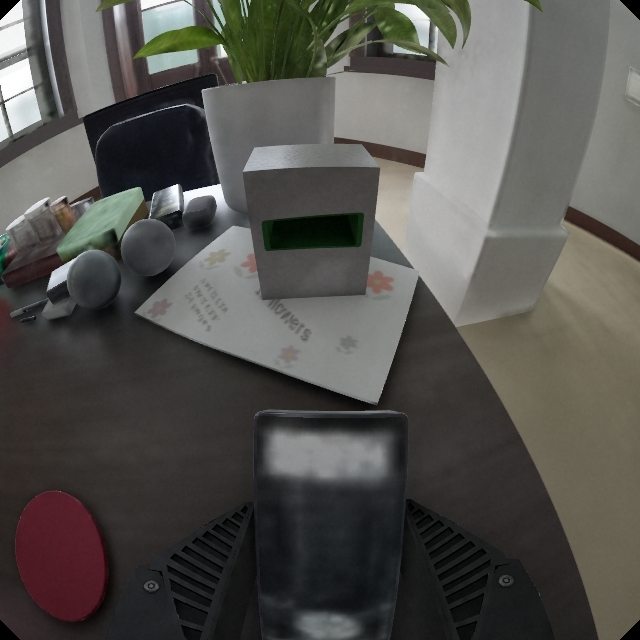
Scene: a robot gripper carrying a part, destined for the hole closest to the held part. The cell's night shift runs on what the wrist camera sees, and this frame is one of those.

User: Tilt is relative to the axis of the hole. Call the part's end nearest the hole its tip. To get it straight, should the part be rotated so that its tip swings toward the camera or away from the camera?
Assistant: Away from the camera

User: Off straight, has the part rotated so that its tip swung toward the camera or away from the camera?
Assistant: Toward the camera

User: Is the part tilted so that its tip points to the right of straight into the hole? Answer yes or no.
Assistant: yes
